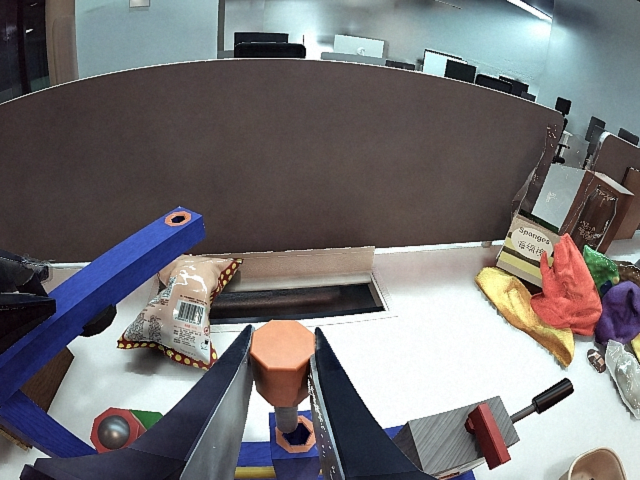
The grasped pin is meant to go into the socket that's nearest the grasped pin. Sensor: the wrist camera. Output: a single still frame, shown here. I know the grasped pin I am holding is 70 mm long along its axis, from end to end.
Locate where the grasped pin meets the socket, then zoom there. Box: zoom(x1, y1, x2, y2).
zoom(230, 380, 330, 480)
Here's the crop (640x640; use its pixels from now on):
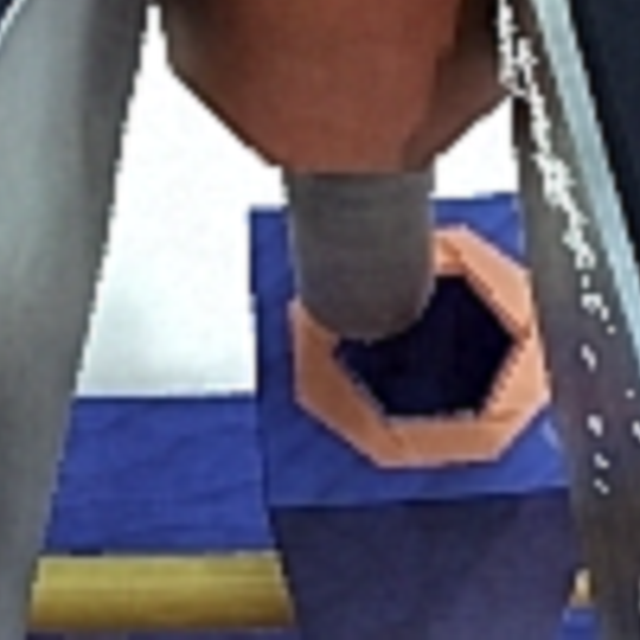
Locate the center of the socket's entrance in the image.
x=425, y=344
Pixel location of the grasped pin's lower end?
x=365, y=304
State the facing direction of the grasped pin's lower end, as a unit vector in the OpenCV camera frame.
[-0.06, 0.83, 0.55]
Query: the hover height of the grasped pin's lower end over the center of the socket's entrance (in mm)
4.0
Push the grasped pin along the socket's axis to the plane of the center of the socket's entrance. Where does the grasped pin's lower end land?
x=366, y=320
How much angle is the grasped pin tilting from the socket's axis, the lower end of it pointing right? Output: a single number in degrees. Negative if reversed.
0.5
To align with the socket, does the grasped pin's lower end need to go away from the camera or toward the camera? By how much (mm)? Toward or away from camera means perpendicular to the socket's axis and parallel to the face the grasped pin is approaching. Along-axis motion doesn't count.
2.0 mm toward
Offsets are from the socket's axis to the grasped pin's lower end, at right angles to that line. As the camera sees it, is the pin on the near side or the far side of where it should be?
the far side
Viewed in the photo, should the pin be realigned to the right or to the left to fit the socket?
Right
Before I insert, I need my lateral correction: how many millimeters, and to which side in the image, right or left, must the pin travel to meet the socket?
4.5 mm, right
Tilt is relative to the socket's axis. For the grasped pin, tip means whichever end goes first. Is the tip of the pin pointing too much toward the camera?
Yes
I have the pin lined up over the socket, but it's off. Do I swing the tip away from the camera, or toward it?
Away from the camera.
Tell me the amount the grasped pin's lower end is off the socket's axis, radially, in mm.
4.9
